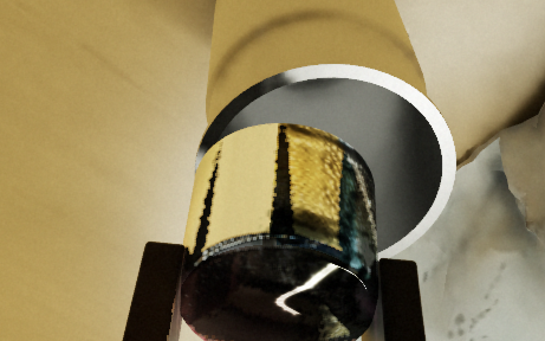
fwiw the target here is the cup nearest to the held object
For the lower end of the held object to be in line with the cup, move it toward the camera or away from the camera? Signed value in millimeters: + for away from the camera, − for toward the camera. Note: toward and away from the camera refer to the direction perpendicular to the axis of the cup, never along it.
5.0
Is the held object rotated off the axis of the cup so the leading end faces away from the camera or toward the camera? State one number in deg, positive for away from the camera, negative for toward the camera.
-8
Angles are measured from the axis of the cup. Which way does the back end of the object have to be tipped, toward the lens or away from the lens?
Toward the lens
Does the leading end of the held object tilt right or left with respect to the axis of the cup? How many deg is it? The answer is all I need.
Right, 6°
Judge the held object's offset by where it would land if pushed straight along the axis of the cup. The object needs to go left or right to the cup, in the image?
Right
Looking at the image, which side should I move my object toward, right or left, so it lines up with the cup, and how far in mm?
Right, 9.1 mm
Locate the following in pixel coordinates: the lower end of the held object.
(285, 189)
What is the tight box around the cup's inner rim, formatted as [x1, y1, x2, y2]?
[210, 76, 442, 263]
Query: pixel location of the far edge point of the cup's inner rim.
(333, 264)
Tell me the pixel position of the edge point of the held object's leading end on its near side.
(275, 121)
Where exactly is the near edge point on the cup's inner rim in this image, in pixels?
(318, 76)
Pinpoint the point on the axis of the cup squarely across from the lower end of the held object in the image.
(330, 203)
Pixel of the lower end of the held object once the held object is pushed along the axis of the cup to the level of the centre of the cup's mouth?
(283, 164)
